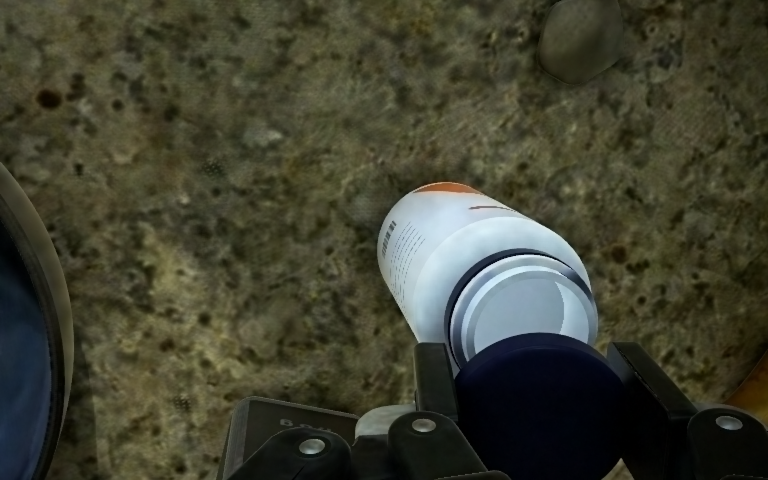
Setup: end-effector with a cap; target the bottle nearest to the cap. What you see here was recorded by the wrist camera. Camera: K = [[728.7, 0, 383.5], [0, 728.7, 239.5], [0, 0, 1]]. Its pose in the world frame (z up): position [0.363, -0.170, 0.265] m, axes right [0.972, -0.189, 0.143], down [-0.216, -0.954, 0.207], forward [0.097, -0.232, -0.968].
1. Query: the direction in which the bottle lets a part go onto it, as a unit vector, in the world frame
[0.00, 0.00, -1.00]
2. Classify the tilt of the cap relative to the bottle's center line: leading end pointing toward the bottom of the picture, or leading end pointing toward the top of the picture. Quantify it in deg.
up, 8°
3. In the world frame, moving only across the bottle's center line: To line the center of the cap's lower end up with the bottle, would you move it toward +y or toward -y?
+y
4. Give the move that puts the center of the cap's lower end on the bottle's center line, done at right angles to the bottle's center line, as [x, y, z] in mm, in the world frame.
[8.8, 7.3, 0.0]
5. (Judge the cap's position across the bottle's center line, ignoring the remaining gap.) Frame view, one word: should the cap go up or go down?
up
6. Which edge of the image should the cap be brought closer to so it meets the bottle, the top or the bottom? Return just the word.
top
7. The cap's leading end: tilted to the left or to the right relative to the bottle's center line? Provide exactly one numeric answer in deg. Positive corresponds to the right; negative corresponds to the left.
+8
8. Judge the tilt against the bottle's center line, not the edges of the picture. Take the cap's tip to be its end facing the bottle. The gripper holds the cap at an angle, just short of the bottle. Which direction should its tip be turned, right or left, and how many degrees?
Left, 8 degrees
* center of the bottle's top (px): [532, 336]
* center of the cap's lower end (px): [533, 412]
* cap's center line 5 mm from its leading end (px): [538, 425]
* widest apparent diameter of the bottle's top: 136 px
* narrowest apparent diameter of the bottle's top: 123 px
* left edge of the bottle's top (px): [465, 339]
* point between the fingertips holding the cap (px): [523, 380]
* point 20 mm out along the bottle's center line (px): [563, 366]
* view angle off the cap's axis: 35°
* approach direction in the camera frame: [-0.14, -0.21, 0.97]
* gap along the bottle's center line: 22.7 mm
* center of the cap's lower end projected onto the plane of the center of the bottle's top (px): [502, 371]
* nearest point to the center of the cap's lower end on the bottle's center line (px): [568, 371]
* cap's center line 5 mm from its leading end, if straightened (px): [542, 422]
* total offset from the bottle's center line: 11.4 mm
